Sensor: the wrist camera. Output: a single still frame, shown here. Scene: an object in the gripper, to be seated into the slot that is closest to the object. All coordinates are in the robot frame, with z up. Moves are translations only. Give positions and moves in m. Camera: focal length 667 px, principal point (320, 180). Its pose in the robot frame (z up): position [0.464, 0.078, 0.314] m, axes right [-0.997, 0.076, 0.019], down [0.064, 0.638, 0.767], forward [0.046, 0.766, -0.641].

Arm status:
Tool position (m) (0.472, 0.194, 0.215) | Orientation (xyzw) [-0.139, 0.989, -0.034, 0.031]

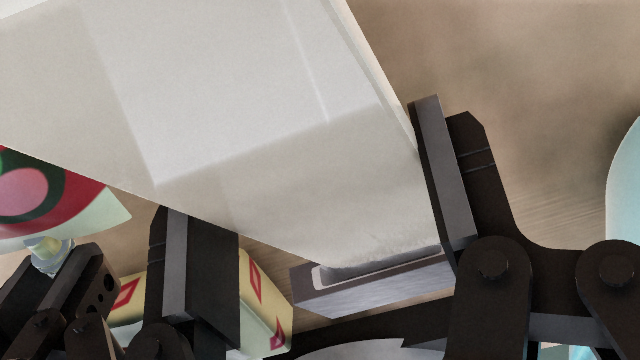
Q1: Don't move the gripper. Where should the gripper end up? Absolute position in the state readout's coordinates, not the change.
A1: (0.472, 0.194, 0.215)
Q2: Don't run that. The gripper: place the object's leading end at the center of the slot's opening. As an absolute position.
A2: (0.479, 0.213, 0.209)
